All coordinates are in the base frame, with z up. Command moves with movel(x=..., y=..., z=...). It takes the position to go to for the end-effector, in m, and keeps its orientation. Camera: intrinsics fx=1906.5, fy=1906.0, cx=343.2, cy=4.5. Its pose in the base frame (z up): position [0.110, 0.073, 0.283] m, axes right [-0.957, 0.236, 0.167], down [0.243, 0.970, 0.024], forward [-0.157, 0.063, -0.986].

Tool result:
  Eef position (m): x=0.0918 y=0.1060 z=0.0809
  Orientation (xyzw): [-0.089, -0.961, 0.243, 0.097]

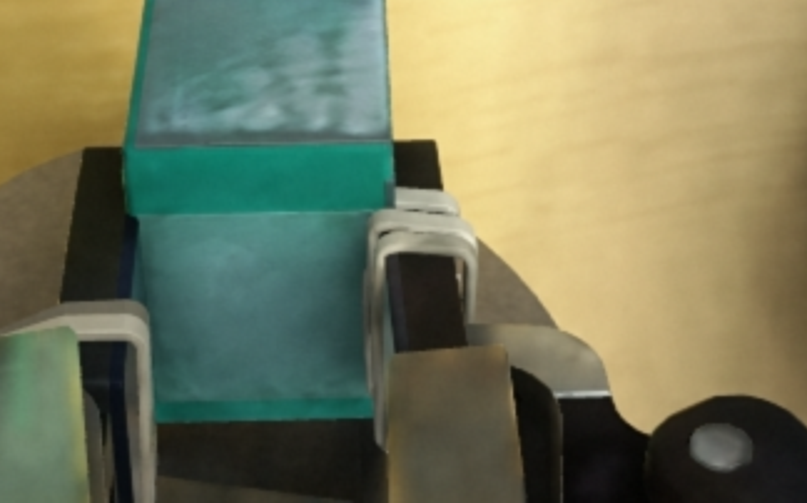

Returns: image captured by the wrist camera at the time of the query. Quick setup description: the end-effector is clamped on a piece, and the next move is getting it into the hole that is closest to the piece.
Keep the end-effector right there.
movel(x=0.0918, y=0.1060, z=0.0809)

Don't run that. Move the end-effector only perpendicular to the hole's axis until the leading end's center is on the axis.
movel(x=0.0920, y=0.1060, z=0.0810)

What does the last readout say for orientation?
[-0.089, -0.961, 0.243, 0.097]
